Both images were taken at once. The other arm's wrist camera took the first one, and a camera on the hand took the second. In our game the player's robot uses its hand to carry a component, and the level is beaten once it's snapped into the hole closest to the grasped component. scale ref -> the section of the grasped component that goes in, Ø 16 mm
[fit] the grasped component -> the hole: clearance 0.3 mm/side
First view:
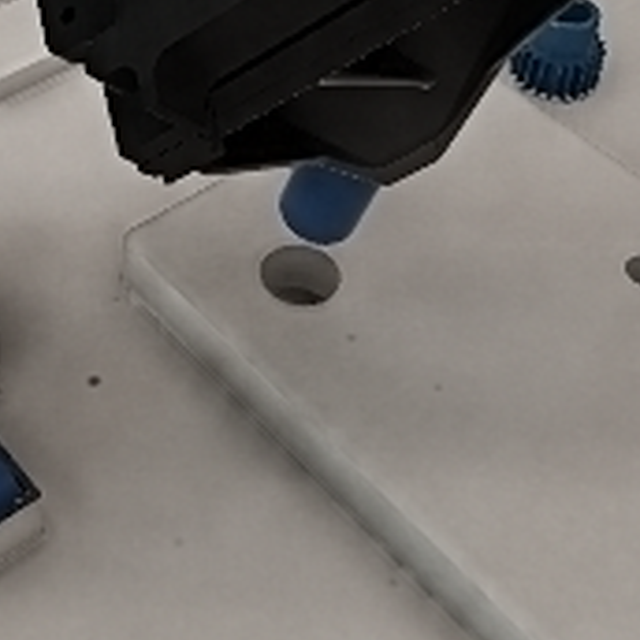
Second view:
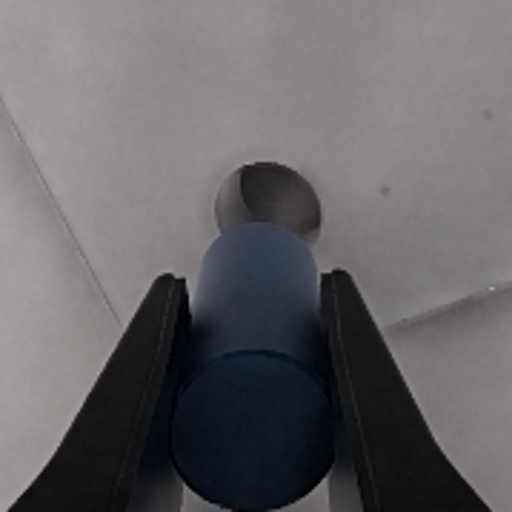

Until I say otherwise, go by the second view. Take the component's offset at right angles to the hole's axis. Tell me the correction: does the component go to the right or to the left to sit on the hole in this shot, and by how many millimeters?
To the left, 5 millimeters
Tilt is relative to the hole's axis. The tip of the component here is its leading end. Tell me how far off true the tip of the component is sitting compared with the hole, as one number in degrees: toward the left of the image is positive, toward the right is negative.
15°
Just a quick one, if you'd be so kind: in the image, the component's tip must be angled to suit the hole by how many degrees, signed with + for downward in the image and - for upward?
-6°
